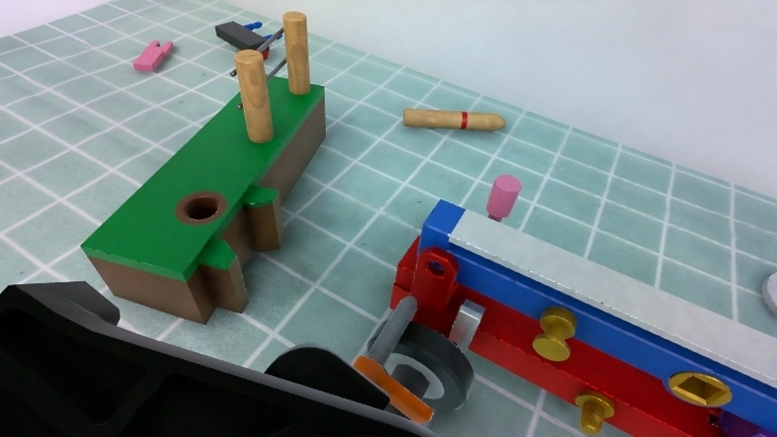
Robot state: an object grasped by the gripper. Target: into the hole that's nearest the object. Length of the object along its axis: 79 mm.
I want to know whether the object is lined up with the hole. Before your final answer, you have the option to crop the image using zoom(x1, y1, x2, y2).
zoom(360, 230, 490, 360)
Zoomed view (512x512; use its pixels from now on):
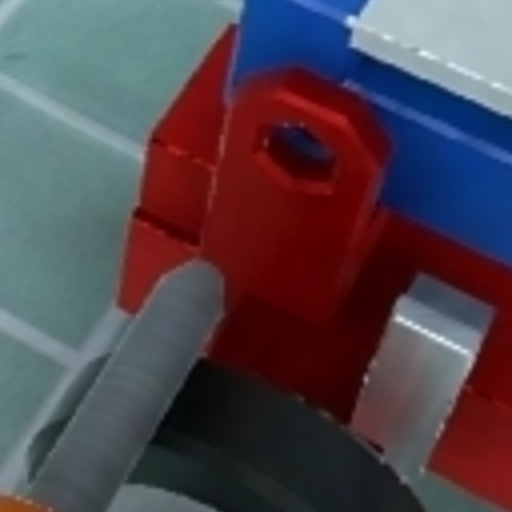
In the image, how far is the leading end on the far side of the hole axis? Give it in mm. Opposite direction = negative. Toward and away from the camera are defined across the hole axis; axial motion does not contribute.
10.0
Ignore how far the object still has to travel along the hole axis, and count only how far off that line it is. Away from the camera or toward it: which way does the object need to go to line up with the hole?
toward
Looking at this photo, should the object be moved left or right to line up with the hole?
It should be moved right.
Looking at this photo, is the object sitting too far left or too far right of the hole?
It's sitting too far left.
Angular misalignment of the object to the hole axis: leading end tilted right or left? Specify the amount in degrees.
1 degree left
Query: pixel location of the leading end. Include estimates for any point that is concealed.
(206, 272)
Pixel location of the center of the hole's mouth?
(296, 159)
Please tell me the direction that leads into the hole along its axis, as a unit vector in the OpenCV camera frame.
[0.48, -0.60, 0.64]
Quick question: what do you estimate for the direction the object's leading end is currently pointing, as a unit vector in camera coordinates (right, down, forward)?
[0.47, -0.59, 0.66]
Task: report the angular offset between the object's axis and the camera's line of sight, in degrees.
56
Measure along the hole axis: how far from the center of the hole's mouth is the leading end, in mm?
13.1 mm
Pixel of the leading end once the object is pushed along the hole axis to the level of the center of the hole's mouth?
(255, 194)
